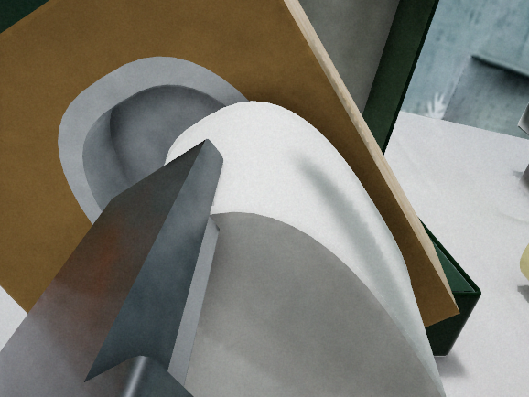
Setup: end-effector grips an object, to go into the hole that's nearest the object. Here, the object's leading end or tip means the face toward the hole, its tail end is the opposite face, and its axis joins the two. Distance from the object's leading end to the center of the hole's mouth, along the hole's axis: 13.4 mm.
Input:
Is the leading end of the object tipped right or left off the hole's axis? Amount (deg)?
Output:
1° left
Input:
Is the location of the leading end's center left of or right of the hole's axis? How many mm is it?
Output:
18.8 mm right
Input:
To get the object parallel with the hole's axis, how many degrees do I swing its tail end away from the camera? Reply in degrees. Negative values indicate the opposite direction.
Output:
0
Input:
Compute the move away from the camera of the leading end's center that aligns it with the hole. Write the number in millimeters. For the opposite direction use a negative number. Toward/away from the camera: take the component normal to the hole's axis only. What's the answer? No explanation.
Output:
7.1
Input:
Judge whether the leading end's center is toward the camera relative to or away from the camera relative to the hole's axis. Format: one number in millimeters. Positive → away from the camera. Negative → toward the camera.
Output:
-7.1
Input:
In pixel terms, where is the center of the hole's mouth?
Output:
(216, 227)
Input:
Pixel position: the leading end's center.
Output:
(295, 242)
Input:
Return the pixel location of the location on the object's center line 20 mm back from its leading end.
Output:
(296, 300)
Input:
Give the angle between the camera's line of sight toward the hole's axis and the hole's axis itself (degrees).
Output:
32
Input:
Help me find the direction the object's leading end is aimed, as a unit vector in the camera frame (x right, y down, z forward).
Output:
[0.00, -0.45, 0.89]
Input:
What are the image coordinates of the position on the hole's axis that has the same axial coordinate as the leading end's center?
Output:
(208, 258)
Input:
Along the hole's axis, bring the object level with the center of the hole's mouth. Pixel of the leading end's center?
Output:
(295, 213)
